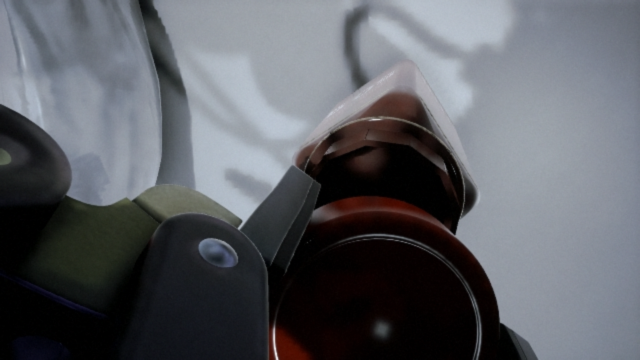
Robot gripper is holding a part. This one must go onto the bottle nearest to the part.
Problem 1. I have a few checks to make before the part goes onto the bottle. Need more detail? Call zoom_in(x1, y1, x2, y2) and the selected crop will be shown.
zoom_in(210, 10, 560, 360)
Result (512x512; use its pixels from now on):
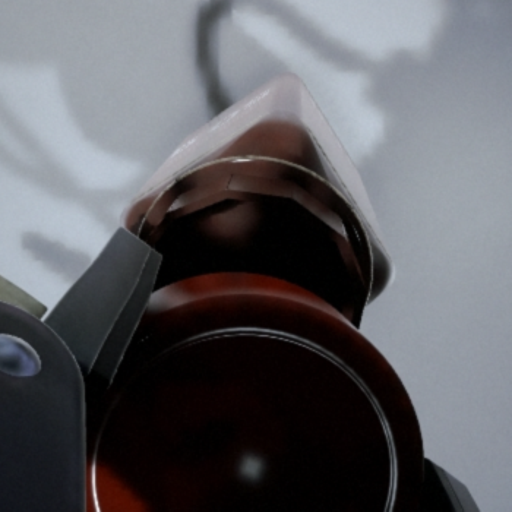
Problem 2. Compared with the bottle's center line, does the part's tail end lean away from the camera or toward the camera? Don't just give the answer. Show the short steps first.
Leading end at x=230, y=426
10 mm back along its center line: x=238, y=459
If it were straight, that would be at x=222, y=475
The difference has a component of 16.8 px toward the camera
At about 6.43 px/mm, that's 16.8 / 6.43 = 2.6 mm
Its tail end leans asin(2.6 / 10) = 15° that way, so its leading end points away from the camera
So: toward
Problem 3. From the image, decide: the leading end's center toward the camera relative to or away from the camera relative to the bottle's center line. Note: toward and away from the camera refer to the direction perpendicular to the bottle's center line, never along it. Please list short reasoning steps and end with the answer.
Leading end at x=230, y=426, bottle at x=242, y=304
Gap along the axis ≈ 18.0 mm
Pushed straight on, it lands at x=240, y=360
Its miss has a component of 55.5 px away from the camera
Scale that way ≈ 5.39 px/mm
Offset = 55.5 / 5.39 = 10.3 mm
So: away
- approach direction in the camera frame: [0.20, -0.35, 0.91]
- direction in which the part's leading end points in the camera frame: [0.01, -0.12, 0.99]
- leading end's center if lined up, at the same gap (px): x=232, y=362
